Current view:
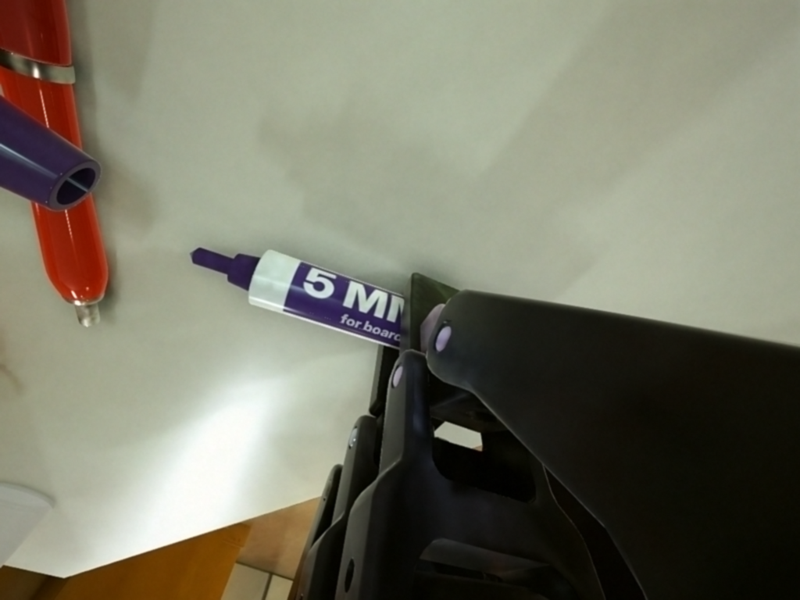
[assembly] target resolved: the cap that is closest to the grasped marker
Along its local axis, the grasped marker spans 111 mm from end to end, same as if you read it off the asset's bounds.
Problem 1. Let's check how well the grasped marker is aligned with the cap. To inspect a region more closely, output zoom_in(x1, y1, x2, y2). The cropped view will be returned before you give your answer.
zoom_in(30, 0, 450, 420)
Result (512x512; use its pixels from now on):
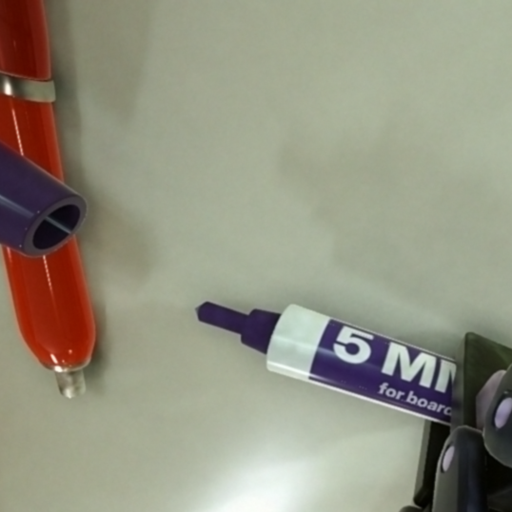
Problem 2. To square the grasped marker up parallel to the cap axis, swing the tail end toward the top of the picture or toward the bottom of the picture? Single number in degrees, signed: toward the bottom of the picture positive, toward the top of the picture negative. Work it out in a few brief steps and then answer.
Leading end at (194, 308)
50 mm back along its center line: (402, 376)
If it were straight, that would be at (373, 409)
The difference has a component of 39.6 px toward the top of the picture
At about 3.61 px/mm, that's 39.6 / 3.61 = 11.0 mm
Its tail end leans asin(11.0 / 50) = 13° that way, so its leading end points toward the bottom of the picture
So: 13
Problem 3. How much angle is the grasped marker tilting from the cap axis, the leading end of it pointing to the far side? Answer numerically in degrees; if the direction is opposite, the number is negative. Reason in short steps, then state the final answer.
If it were straight, the grasped marker would be seen about 84° from end-on
It's seen about 67° from end-on
Its tail end leans 84 - 67 = 17° to the near side, so its leading end points to the far side
So: 17
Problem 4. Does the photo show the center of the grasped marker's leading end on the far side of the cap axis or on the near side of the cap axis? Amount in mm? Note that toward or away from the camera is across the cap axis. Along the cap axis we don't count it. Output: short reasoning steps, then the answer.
Leading end at (194, 308), cap at (57, 227)
Gap along the axis ≈ 27.0 mm
Pushed straight in, it lands at (46, 224)
Its miss has a component of 10.0 px to the near side
Scale that way ≈ 2.75 px/mm
Offset = 10.0 / 2.75 = 3.6 mm
So: near side, 3.6 mm
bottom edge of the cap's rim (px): (37, 248)
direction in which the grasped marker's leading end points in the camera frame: [-0.92, -0.32, -0.24]
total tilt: 21°
